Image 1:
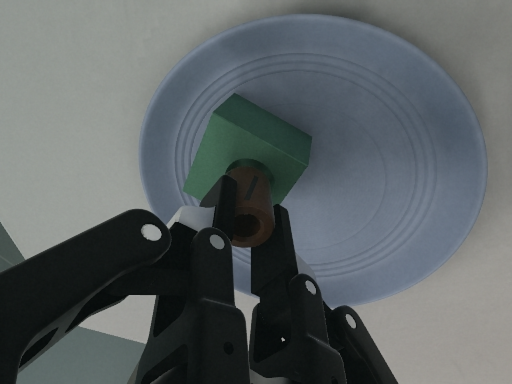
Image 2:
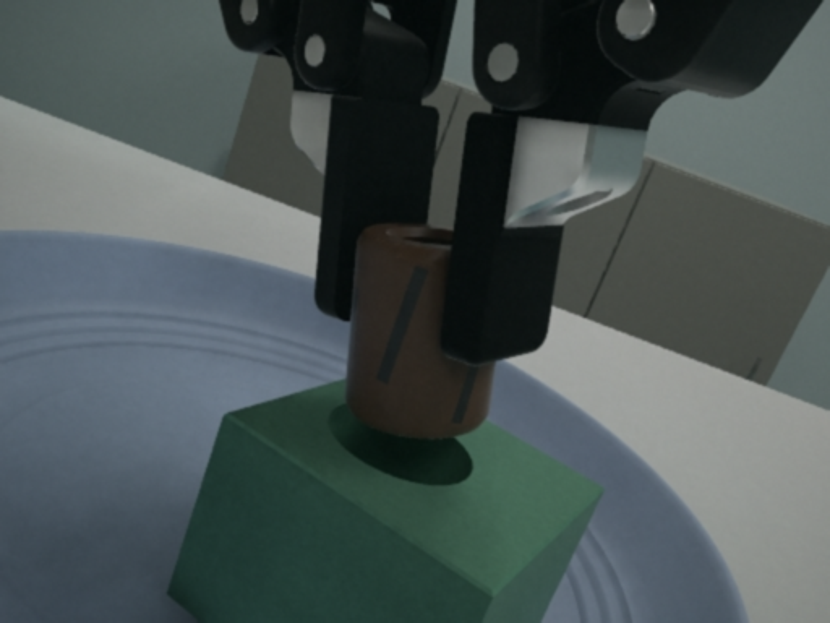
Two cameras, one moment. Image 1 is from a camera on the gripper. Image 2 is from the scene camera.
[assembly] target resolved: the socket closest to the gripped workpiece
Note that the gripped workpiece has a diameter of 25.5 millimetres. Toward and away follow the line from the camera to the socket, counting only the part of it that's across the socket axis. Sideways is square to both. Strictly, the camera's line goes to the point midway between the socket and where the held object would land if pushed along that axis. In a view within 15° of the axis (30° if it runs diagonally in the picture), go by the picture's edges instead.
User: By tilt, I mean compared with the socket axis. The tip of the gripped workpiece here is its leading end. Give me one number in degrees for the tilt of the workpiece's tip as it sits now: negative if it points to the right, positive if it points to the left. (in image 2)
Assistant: -14°
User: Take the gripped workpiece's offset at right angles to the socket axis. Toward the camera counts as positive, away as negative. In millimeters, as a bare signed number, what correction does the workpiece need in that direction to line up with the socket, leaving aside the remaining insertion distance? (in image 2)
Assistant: -1
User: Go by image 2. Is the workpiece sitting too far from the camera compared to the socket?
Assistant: No
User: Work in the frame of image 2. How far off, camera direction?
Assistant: 1 mm too close to the camera.
